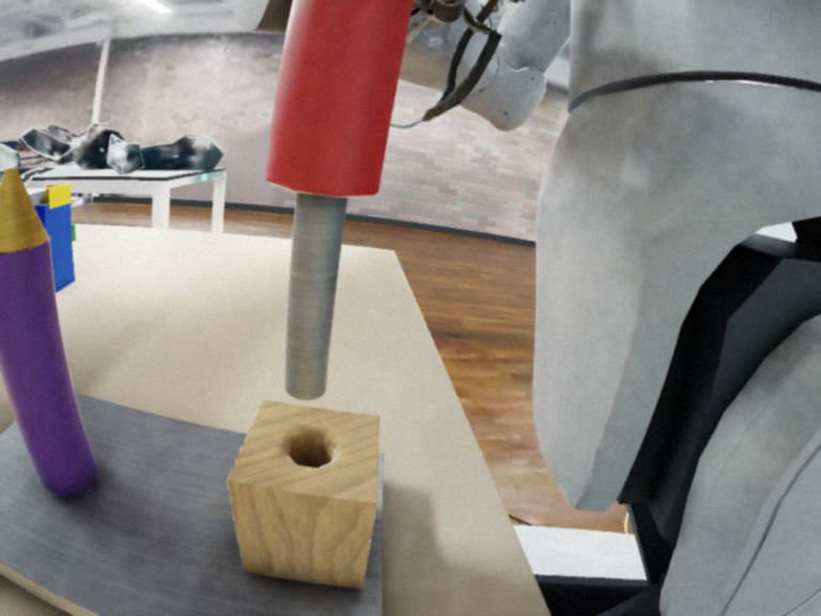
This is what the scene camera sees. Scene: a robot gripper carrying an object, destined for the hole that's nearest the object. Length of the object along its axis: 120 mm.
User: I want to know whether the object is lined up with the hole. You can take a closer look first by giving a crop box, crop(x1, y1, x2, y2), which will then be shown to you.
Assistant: crop(200, 270, 470, 540)
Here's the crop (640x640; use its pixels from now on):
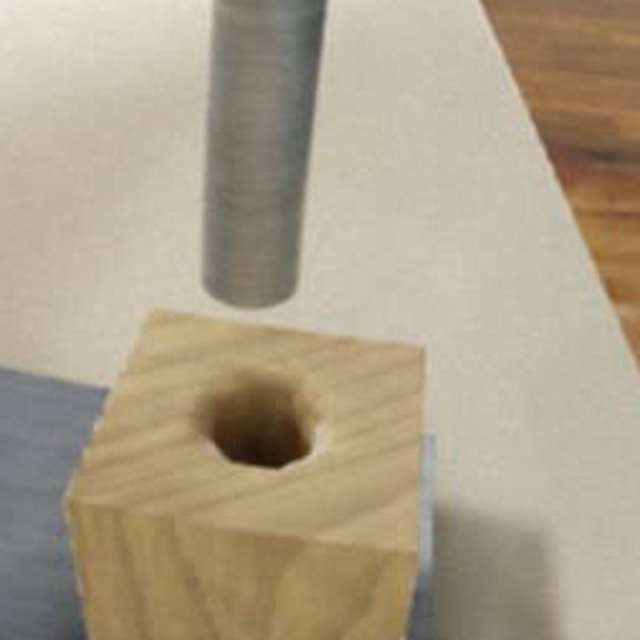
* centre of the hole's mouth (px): (263, 416)
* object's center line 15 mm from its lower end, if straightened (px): (258, 122)
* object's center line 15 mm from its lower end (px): (258, 128)
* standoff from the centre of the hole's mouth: 14.9 mm
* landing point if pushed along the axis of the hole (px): (245, 415)
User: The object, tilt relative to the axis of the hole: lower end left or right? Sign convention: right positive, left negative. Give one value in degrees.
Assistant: 0
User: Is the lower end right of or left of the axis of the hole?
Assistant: left
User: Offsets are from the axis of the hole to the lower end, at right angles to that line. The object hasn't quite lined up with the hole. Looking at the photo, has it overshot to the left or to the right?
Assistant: It has overshot to the left.
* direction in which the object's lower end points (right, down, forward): [-0.18, 0.90, 0.40]
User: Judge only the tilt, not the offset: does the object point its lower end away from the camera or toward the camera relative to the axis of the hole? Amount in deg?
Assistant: 4 deg away
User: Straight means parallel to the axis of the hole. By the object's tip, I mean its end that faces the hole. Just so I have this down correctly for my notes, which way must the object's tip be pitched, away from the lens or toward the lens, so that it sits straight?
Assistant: Toward
